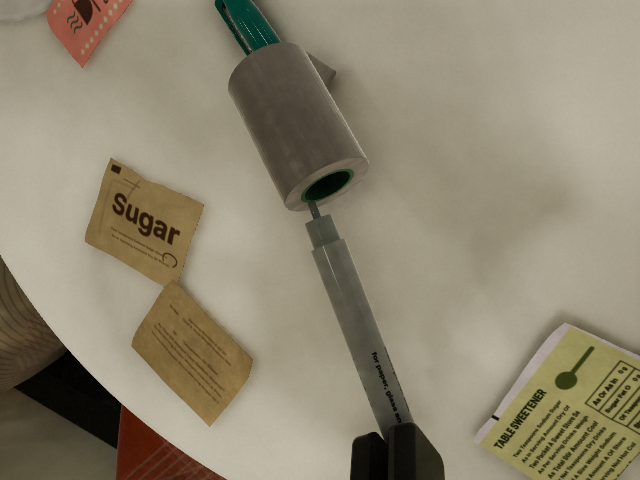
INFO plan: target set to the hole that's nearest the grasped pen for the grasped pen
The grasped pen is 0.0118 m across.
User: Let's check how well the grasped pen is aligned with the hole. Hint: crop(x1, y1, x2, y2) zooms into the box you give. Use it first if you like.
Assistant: crop(240, 140, 420, 320)
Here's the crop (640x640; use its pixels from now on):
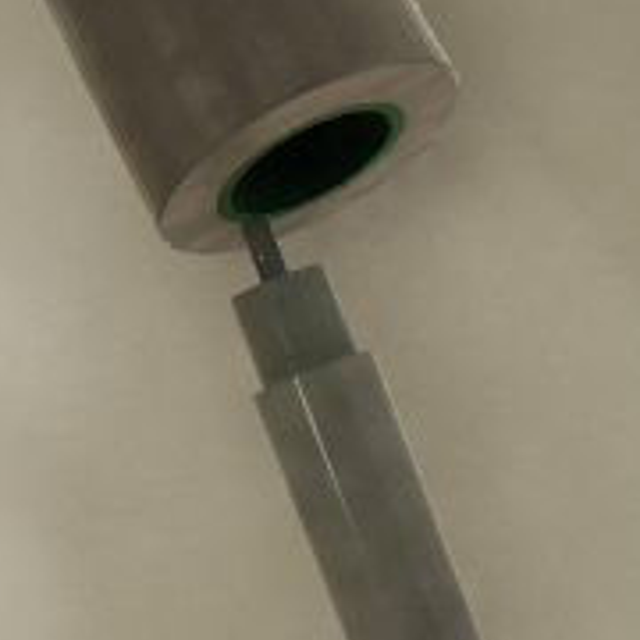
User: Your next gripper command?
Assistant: Tilt the grasped pen's tail end 7 deg to the right and 11 deg toward the viewer, pivoting on its leading end. Shift the grasped pen 7.0 mm to the right and 2.7 mm away from the viewer. Then push it straight in.
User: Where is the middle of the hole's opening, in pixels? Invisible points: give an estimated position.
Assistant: [311, 164]
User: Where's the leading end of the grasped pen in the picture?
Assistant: [250, 215]
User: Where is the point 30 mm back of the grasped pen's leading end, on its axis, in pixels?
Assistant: [370, 526]
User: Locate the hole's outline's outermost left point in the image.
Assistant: [231, 207]
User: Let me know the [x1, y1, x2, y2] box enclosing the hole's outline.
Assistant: [230, 111, 392, 214]
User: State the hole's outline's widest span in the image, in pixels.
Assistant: 180 px
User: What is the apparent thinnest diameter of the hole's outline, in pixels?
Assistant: 65 px
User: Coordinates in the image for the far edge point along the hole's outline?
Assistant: [324, 193]
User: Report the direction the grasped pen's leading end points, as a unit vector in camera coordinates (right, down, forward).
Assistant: [-0.36, -0.93, 0.07]
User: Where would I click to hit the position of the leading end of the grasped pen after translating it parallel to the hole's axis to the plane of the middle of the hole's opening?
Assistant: [238, 191]
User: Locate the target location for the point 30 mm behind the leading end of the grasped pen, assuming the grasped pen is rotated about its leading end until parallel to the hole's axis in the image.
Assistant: [402, 508]
